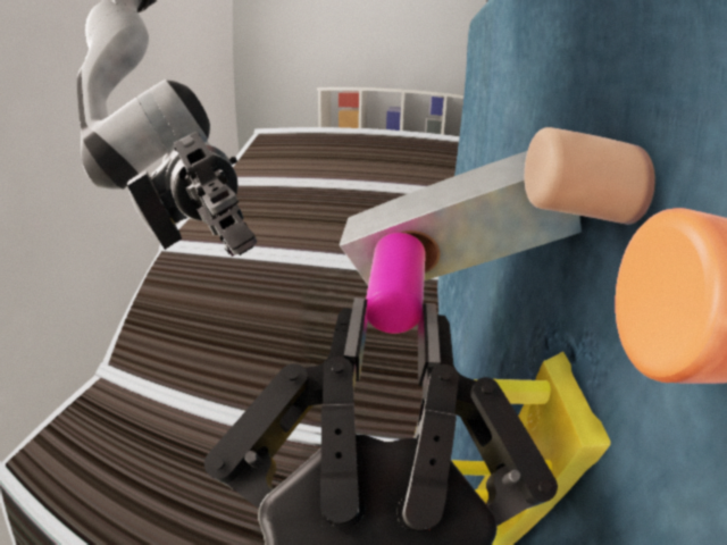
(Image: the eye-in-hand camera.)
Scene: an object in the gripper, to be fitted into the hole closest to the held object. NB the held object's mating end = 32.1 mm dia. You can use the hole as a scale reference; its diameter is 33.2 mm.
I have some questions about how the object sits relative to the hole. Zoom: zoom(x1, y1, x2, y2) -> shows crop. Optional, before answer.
zoom(320, 180, 480, 340)
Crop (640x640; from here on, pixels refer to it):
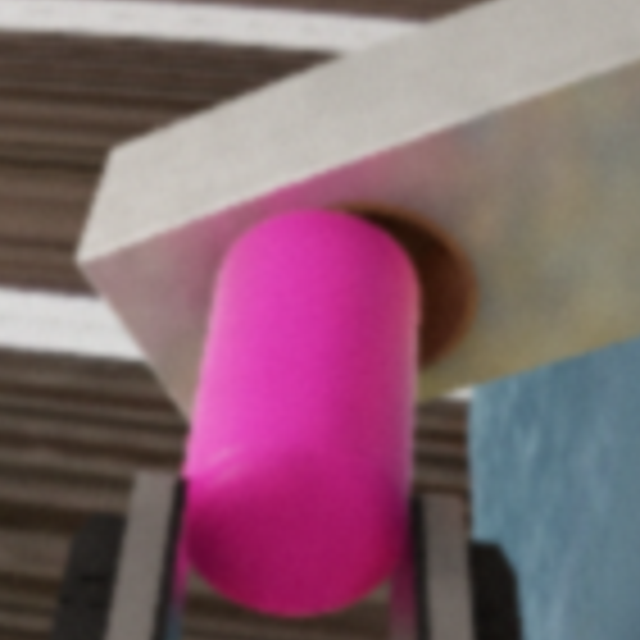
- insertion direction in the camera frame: [0.14, -0.67, 0.73]
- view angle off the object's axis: 34.8°
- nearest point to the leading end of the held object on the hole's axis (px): [363, 307]
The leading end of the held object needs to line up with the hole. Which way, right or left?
right
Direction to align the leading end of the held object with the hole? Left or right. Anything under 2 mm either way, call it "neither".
right
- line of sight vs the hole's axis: 38.7°
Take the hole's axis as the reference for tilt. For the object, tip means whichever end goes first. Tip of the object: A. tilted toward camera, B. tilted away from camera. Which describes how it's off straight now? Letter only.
B
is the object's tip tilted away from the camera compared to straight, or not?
yes
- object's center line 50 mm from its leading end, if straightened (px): [292, 540]
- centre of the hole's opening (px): [363, 298]
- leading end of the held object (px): [317, 295]
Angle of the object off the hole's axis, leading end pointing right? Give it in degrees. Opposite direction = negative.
-0.8
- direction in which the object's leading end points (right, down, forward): [0.13, -0.61, 0.78]
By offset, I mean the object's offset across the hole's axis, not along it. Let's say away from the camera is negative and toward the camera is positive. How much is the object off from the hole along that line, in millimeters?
+1.6 mm
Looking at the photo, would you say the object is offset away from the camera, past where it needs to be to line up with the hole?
No
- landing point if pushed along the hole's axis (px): [318, 286]
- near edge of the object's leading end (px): [322, 208]
